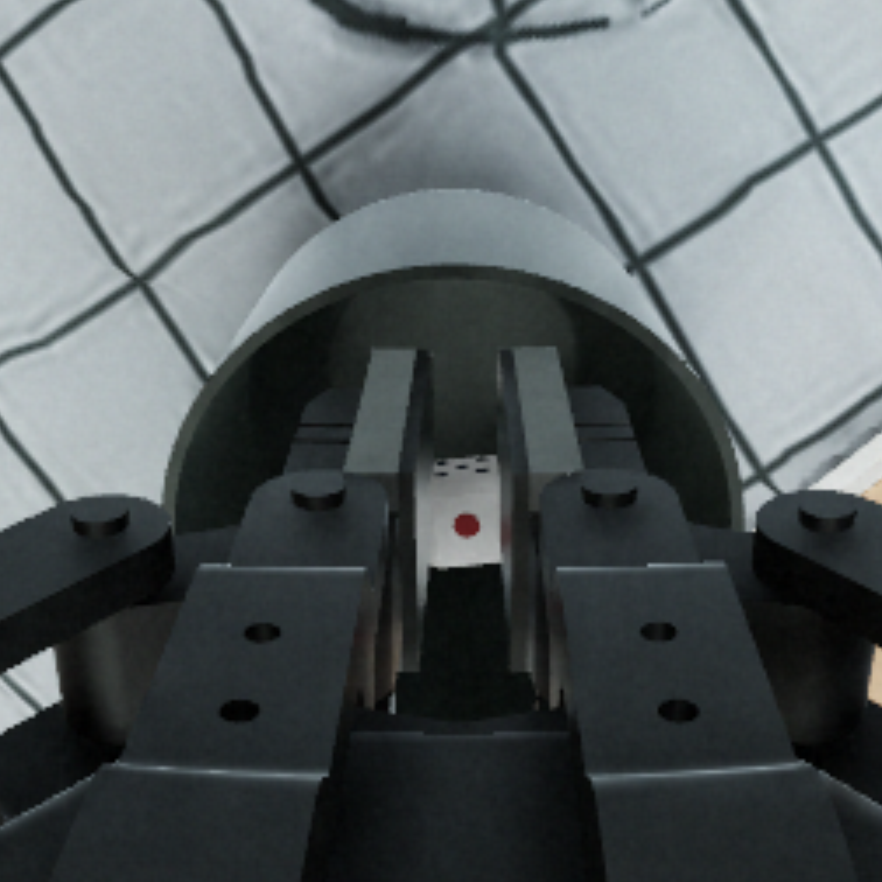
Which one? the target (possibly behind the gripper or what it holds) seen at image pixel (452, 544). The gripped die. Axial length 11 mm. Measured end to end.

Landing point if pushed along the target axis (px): (467, 494)
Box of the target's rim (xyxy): [175, 278, 729, 763]
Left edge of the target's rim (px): (174, 542)
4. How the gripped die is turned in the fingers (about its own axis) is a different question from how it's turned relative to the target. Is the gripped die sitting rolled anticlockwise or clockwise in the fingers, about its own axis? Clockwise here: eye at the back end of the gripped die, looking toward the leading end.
Anticlockwise
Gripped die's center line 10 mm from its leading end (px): (466, 522)
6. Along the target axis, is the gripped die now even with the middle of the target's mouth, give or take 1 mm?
Yes
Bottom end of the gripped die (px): (467, 496)
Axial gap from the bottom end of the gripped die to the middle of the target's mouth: 1 mm
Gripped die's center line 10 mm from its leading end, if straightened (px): (468, 534)
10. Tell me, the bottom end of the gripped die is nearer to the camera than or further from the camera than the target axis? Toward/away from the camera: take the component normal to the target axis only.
Nearer
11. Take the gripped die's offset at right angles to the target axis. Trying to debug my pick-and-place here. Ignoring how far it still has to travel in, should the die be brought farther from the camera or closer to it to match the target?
Farther
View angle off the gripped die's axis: 18°
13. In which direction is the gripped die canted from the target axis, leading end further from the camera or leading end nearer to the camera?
Further
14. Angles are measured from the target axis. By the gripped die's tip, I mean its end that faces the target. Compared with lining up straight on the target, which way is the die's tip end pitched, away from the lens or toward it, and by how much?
Away from the lens, 9°
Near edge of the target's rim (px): (448, 277)
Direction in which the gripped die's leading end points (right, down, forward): [0.06, -0.05, 1.00]
